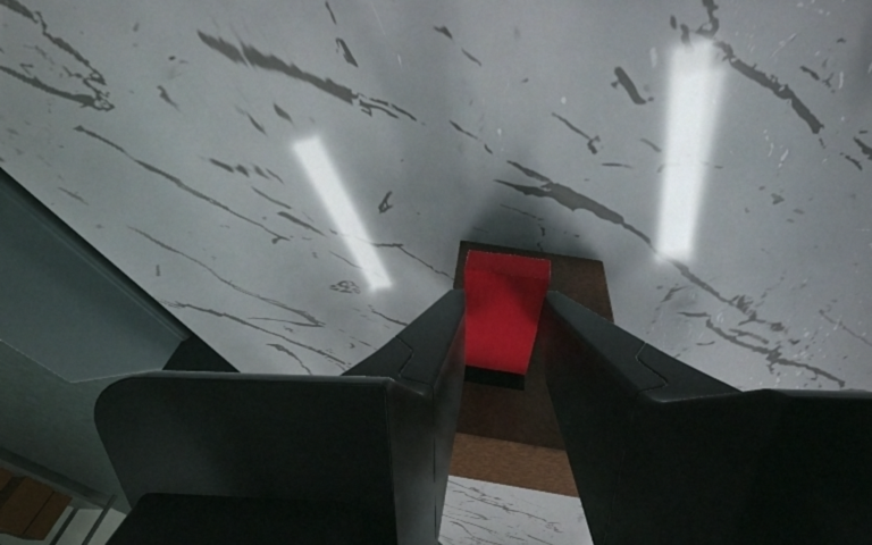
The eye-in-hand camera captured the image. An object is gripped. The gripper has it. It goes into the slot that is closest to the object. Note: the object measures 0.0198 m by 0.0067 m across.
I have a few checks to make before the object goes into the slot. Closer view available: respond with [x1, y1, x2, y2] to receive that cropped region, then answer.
[380, 190, 580, 390]
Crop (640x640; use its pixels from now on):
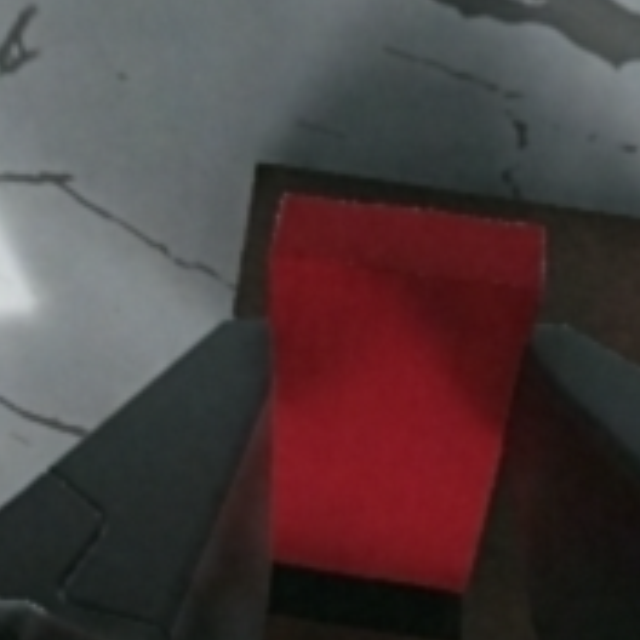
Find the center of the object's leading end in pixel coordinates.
(364, 548)
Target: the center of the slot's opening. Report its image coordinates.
(353, 590)
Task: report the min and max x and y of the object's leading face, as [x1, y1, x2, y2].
[258, 502, 470, 595]
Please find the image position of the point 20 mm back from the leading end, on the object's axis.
(381, 427)
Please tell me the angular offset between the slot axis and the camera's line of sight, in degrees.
34°
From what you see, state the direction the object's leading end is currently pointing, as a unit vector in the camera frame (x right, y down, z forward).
[0.03, 0.67, 0.74]
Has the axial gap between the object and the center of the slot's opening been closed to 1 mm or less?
No
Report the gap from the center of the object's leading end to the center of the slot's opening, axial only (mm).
6.5 mm
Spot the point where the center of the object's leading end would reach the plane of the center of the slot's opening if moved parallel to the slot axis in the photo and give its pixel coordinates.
(354, 584)
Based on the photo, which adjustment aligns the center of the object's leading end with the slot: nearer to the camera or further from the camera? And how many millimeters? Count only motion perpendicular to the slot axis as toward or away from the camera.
Nearer, 0.6 mm
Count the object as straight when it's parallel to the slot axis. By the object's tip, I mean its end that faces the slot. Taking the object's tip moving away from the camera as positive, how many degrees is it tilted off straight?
4°
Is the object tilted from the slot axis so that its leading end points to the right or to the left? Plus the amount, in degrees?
Right, 4°
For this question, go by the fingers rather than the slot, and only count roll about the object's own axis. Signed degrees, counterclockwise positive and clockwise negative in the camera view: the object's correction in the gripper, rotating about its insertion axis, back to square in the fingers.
9°
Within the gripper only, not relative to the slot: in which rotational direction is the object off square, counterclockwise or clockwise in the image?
Clockwise
